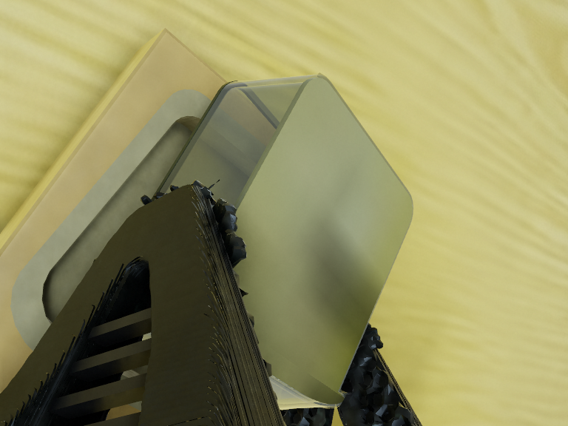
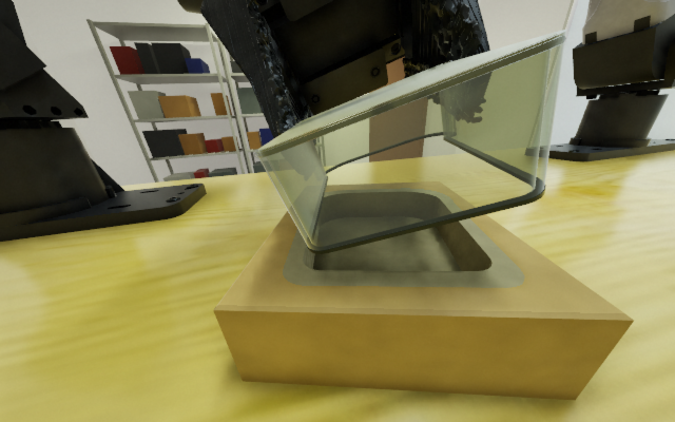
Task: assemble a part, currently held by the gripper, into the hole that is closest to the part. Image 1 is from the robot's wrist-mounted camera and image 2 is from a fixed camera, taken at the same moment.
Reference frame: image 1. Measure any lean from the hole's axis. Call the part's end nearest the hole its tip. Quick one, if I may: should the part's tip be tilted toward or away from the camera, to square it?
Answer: Away
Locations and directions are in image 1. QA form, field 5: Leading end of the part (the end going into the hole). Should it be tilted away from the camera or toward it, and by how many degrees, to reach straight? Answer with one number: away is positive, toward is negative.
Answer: 17.6°
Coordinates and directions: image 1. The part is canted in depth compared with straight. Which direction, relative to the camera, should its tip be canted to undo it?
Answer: Away from the camera
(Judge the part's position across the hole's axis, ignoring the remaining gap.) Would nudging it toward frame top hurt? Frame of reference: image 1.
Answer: Yes
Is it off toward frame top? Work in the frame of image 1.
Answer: Yes
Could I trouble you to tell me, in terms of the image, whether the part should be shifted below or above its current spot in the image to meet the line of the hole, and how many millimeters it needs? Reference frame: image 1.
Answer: Below, 7 mm
